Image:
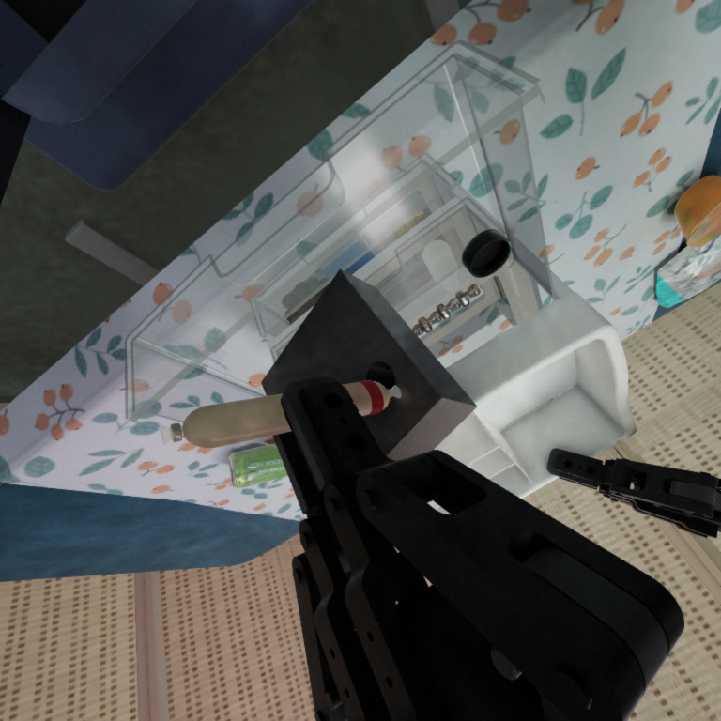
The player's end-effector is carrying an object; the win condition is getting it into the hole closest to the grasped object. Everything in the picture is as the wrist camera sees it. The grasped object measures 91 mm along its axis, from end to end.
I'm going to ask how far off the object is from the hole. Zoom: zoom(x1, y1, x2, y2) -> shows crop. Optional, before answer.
zoom(350, 320, 480, 450)
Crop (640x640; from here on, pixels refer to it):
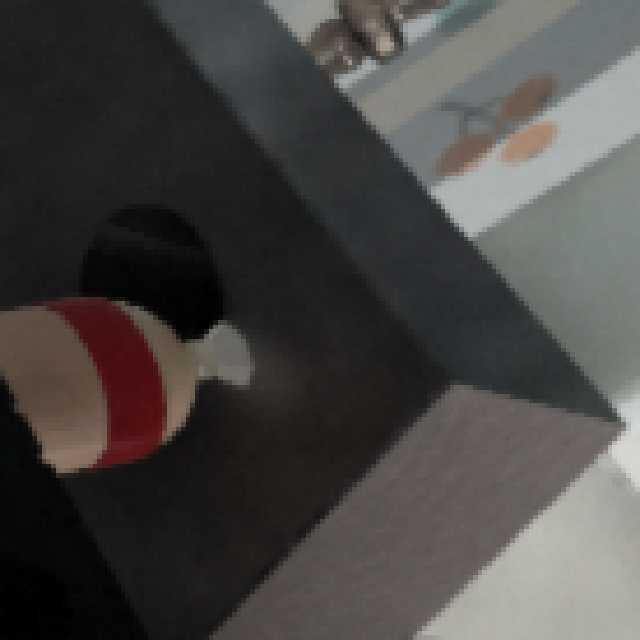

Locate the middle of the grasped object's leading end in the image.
(231, 353)

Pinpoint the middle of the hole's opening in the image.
(148, 299)

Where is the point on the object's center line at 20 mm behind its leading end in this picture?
(43, 387)

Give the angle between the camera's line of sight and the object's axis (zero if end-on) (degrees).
51 deg

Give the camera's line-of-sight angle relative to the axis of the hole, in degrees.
42 deg

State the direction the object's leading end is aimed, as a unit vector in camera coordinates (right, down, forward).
[0.82, -0.09, 0.56]

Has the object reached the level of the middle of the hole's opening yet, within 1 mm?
Yes

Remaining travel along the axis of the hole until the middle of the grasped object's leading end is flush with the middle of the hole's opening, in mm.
1.0 mm

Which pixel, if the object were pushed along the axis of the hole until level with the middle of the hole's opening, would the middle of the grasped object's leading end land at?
(238, 354)

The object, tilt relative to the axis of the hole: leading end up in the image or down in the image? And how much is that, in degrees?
Up, 18 deg

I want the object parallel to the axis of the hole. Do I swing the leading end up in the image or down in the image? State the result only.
Down

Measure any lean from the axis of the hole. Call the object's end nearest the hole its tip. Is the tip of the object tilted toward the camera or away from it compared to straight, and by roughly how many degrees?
Toward the camera, 9°

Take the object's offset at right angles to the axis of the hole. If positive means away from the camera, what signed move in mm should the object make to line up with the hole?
+11.9 mm
